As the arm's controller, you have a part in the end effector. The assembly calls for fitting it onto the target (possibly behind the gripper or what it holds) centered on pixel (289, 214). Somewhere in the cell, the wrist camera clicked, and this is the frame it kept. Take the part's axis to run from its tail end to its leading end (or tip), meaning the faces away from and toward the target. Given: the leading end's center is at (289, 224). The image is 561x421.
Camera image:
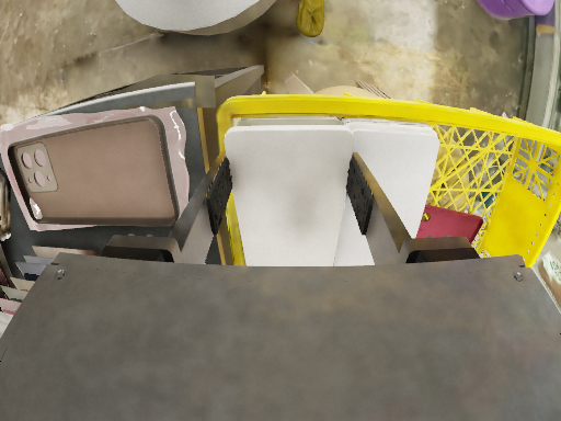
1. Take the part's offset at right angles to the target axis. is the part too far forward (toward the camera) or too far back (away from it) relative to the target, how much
too far forward, 1.6 mm

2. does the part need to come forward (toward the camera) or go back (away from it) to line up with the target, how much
back, 1.6 mm

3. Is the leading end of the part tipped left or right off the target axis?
Right

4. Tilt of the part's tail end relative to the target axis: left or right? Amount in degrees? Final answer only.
Left, 2.2°

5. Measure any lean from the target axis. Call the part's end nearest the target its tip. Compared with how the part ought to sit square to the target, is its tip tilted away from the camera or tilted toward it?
Toward it
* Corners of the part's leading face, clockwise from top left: (223, 126), (353, 125), (328, 281), (251, 281)
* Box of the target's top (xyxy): [234, 118, 343, 281]
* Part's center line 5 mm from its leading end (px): (289, 229)
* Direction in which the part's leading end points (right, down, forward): [0.02, -0.68, 0.73]
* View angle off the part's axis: 46.0°
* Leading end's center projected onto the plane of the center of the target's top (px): (288, 212)
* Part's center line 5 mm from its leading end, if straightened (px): (289, 228)
